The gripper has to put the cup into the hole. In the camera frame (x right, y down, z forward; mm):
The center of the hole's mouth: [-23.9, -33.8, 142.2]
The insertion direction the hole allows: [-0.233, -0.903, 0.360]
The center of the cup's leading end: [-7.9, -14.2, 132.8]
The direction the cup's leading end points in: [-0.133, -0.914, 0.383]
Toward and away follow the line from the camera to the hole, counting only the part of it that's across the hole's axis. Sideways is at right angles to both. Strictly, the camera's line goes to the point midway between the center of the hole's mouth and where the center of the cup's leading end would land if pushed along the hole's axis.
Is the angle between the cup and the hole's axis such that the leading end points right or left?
Right

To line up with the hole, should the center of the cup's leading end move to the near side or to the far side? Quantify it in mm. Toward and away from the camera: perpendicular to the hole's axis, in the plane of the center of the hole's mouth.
Far side, 1.4 mm

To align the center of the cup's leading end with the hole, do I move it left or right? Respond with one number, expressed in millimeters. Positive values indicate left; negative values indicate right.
+10.6

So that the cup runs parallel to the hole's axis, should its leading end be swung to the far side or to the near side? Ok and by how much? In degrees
Near side, 1°
